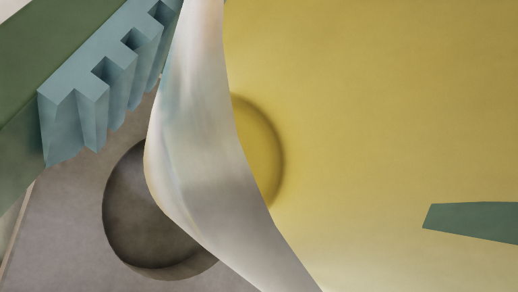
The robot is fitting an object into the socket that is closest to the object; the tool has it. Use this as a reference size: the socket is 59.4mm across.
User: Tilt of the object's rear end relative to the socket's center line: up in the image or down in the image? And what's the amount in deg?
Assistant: Up, 1°
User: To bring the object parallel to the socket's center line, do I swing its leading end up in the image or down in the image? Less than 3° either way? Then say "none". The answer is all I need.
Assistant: none
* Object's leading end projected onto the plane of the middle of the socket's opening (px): [208, 161]
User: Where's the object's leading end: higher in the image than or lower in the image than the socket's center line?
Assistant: Higher
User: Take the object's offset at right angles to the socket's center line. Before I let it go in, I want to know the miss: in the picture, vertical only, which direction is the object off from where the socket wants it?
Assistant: Up
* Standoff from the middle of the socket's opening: 8.2 mm
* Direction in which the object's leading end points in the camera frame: [-0.33, 0.10, 0.94]
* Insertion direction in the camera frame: [-0.56, 0.05, 0.83]
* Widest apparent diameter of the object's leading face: 139 px
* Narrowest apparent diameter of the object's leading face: 135 px
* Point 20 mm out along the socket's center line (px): [202, 208]
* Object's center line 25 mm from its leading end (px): [234, 156]
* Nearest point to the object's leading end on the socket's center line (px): [189, 206]
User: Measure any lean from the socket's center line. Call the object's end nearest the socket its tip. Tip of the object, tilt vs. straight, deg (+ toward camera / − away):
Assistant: -15°
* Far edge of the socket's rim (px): [244, 206]
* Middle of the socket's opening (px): [181, 204]
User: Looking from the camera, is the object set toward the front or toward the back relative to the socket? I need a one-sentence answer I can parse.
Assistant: It is set toward the back.
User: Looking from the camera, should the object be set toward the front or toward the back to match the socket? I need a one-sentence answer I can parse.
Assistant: It should be set toward the front.
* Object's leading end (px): [217, 161]
